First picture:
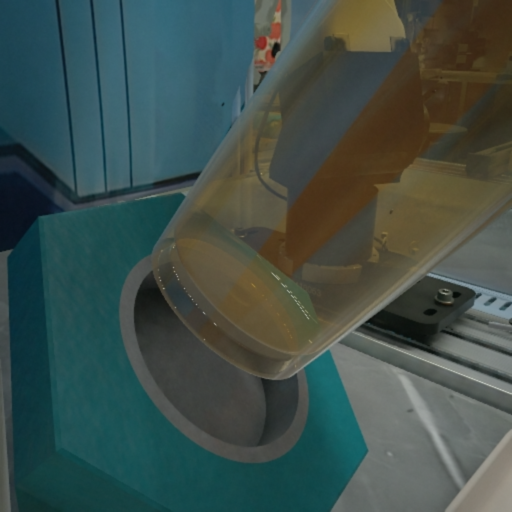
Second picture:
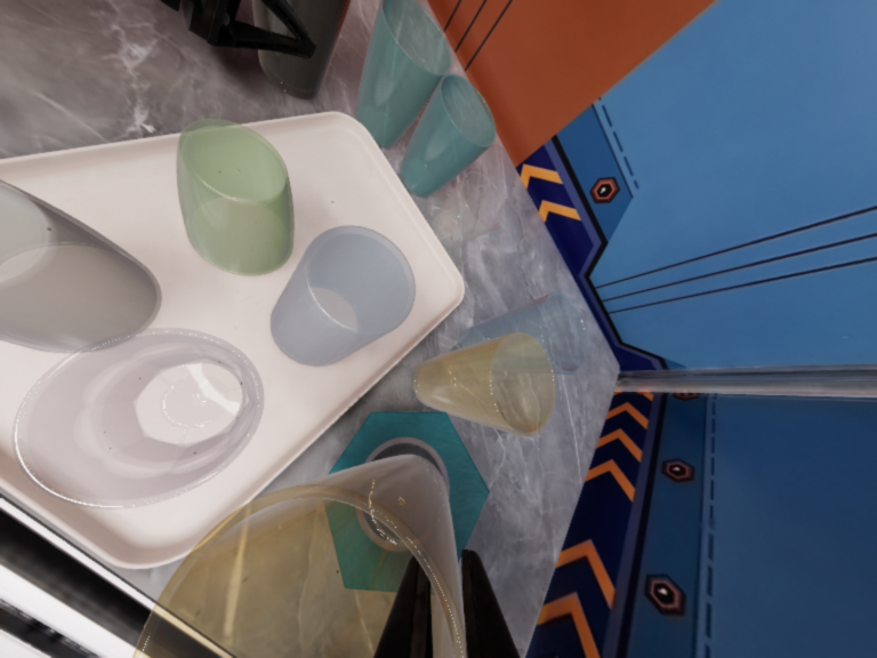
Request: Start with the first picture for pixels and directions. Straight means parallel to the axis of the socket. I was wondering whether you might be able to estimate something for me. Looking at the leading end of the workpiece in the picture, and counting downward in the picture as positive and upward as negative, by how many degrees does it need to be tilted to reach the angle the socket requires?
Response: -7°
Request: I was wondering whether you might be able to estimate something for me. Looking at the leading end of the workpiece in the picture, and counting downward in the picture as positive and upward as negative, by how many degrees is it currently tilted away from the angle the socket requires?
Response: +7°
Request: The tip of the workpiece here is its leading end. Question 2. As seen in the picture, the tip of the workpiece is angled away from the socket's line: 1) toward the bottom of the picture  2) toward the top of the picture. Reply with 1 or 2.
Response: 1
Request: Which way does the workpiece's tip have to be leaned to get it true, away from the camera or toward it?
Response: Away
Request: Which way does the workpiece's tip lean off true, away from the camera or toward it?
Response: Toward
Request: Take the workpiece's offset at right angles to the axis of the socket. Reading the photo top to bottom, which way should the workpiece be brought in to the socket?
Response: Toward the bottom
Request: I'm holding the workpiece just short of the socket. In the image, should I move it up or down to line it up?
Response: down
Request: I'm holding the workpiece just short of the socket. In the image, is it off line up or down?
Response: up
